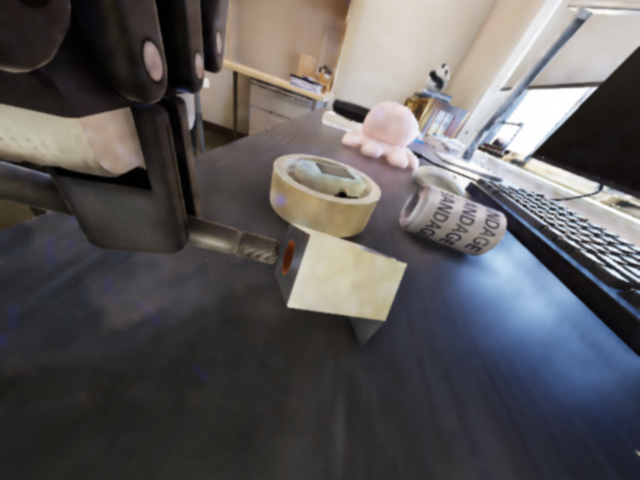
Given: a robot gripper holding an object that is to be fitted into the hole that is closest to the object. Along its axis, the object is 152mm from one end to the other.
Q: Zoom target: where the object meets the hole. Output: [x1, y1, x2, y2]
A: [150, 170, 310, 330]
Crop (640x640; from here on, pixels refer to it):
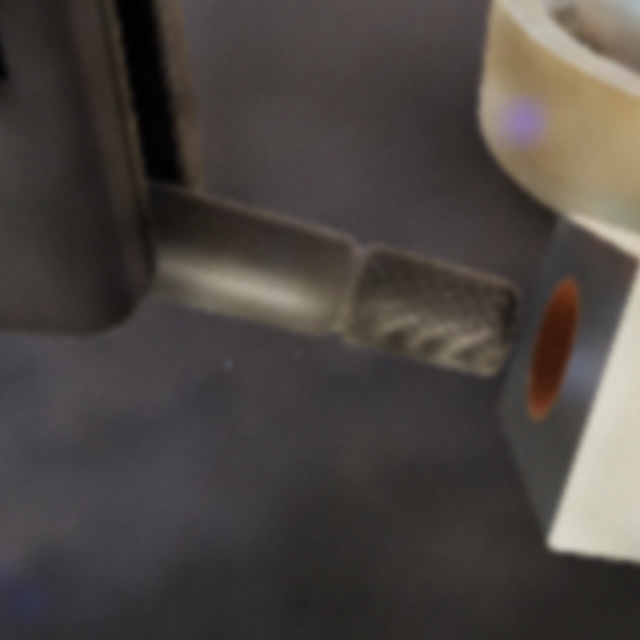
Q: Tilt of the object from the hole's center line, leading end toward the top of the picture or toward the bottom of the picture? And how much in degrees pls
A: Down, 0.8 degrees
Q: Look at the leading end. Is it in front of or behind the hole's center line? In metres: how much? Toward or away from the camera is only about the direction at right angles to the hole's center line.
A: Behind, 0.0001 m
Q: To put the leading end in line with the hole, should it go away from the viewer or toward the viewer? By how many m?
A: Toward, 0.0001 m
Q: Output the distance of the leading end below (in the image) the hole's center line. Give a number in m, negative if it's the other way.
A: -0.0005
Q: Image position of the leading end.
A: (506, 330)
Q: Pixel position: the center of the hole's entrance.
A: (551, 347)
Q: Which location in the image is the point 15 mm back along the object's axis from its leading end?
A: (341, 287)
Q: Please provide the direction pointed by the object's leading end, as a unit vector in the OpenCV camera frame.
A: [0.88, 0.28, 0.38]
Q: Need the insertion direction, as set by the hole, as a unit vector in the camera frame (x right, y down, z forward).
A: [0.88, 0.27, 0.39]
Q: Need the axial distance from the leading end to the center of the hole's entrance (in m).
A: 0.0046 m
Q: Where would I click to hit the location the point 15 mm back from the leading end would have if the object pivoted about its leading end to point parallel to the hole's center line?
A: (340, 289)
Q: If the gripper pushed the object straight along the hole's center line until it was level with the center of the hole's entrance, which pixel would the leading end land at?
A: (552, 342)
